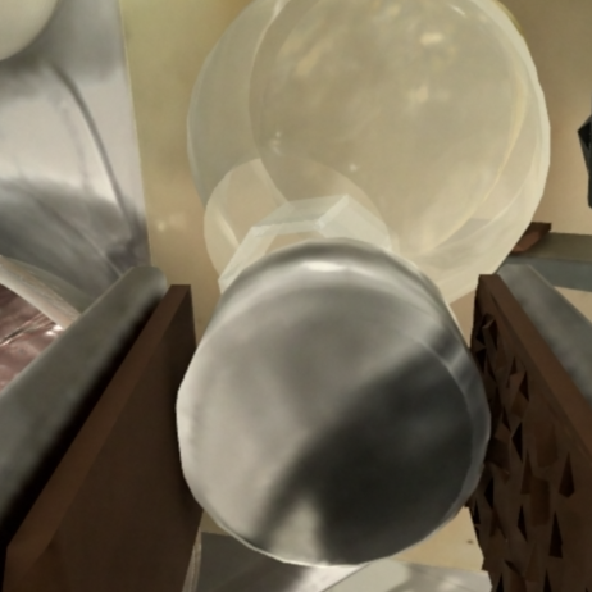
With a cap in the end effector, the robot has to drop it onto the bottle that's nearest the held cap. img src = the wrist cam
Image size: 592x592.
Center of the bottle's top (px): [301, 306]
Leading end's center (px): [333, 367]
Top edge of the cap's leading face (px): [331, 236]
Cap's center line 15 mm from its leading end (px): [333, 426]
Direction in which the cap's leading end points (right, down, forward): [-0.02, -0.47, 0.88]
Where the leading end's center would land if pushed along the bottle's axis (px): [368, 310]
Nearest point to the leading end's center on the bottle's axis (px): [255, 361]
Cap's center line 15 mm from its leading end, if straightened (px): [297, 427]

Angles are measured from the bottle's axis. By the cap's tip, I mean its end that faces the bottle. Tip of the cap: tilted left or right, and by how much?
Left by 14°

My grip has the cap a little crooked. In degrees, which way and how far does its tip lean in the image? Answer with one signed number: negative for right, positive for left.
14°
